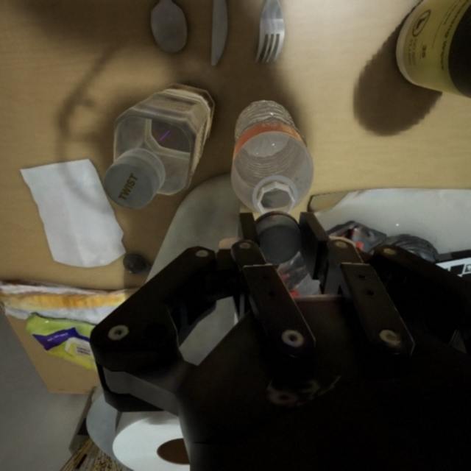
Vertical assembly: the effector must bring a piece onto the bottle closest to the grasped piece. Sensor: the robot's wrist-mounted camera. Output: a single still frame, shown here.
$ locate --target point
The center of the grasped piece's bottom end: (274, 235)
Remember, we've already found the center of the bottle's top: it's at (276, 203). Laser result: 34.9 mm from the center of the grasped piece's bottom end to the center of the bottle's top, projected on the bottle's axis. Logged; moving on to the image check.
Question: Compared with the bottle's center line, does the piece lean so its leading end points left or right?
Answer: Left

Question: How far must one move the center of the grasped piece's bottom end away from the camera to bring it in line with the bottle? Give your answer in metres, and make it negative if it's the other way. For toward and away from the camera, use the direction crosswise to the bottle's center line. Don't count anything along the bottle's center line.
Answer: -0.002

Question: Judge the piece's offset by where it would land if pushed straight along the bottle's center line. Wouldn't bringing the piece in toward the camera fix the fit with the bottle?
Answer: Yes
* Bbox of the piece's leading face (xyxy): [249, 211, 300, 257]
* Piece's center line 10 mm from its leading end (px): (277, 243)
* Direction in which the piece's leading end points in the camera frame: [-0.05, -0.46, 0.88]
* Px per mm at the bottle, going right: 1.5
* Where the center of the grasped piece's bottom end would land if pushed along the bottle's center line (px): (270, 207)
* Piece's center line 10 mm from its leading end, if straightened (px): (276, 245)
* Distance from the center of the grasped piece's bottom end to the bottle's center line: 0.005 m
